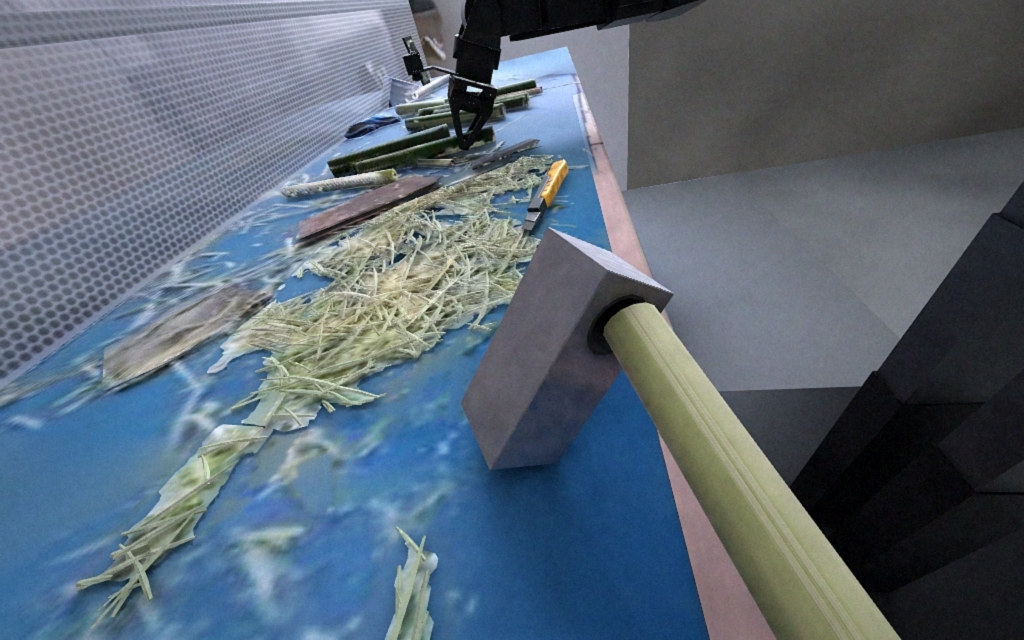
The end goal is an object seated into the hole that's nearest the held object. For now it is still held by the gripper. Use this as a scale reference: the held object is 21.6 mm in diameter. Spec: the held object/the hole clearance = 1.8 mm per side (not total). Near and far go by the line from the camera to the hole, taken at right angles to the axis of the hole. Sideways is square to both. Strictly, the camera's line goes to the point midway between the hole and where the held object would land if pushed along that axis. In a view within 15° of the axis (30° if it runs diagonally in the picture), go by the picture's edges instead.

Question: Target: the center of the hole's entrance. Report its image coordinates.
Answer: (617, 326)

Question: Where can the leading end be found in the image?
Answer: (629, 323)

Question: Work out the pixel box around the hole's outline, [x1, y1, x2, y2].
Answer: [590, 298, 644, 352]

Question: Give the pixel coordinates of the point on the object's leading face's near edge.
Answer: (617, 312)

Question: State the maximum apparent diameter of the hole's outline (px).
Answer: 66

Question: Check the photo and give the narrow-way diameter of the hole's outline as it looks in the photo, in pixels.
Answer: 38

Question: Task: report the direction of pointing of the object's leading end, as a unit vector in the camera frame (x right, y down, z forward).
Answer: [-0.27, -0.73, 0.64]

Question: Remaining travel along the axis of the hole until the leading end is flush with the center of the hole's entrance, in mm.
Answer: 3 mm

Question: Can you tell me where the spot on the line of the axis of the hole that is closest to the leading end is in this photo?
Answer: (623, 331)

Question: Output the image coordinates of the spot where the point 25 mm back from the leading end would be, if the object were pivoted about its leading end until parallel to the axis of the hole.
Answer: (680, 364)

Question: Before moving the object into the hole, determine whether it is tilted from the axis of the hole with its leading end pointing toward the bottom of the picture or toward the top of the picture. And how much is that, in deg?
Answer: 15 deg up

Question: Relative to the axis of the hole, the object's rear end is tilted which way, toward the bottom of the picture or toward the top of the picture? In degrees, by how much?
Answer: 15 deg down
